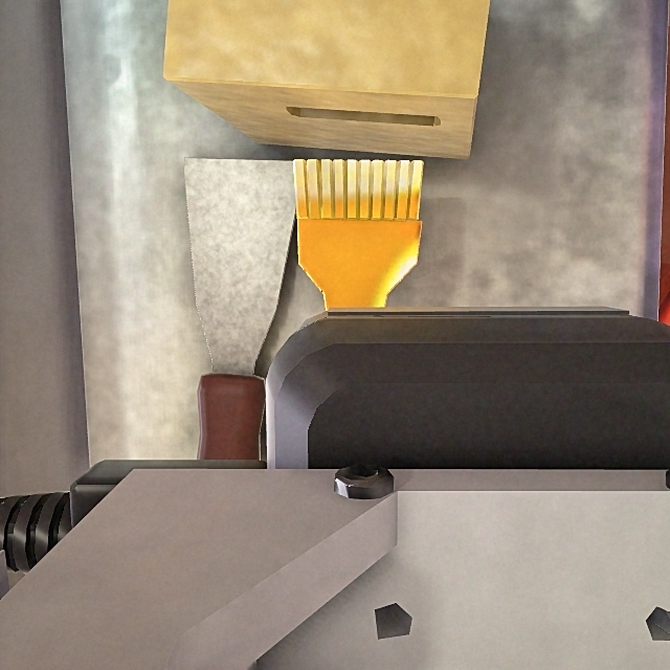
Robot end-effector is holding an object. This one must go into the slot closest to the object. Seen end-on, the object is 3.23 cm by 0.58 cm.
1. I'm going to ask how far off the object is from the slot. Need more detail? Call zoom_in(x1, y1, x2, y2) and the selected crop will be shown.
zoom_in(250, 40, 530, 320)
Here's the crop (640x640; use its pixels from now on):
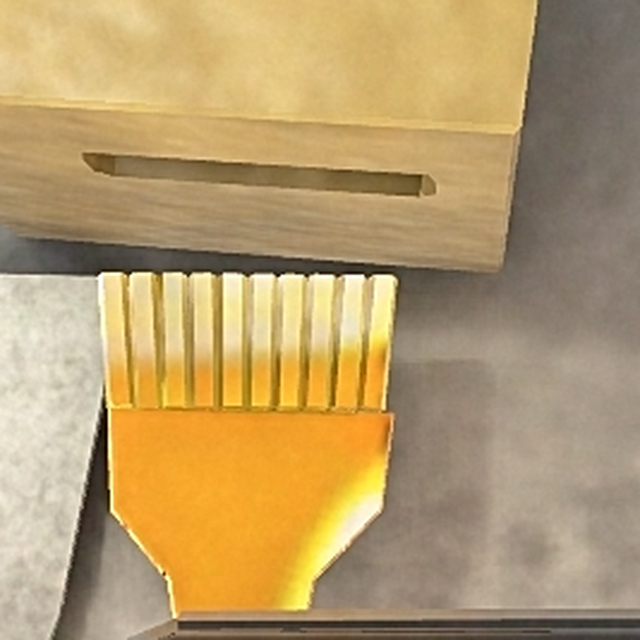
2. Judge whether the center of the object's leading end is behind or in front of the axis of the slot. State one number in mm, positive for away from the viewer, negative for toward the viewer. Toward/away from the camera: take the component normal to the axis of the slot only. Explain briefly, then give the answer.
Leading end at (247, 278), slot at (257, 175)
Gap along the axis ≈ 8.8 mm
Pushed straight in, it lands at (256, 195)
Its miss has a component of 20.5 px away from the viewer
Scale that way ≈ 2.2 px/mm
Offset = 20.5 / 2.2 = 9.3 mm
=> +9.3
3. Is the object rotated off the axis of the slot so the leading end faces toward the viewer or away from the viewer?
away
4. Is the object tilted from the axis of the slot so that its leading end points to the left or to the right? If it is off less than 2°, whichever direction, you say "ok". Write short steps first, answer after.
Leading end at (247, 278)
30 mm back along its center line: (243, 554)
If it were straight, that would be at (216, 552)
The difference has a component of 27.0 px to the right
At about 9.06 px/mm, that's 27.0 / 9.06 = 3.0 mm
Its rear end leans asin(3.0 / 30) = 6° that way, so its leading end points to the left
=> left
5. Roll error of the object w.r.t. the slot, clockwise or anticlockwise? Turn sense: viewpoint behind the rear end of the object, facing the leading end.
clockwise
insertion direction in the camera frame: [0.11, -0.99, -0.11]
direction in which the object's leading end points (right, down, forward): [0.01, -1.00, -0.07]
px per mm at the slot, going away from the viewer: 2.3
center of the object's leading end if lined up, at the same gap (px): (248, 263)
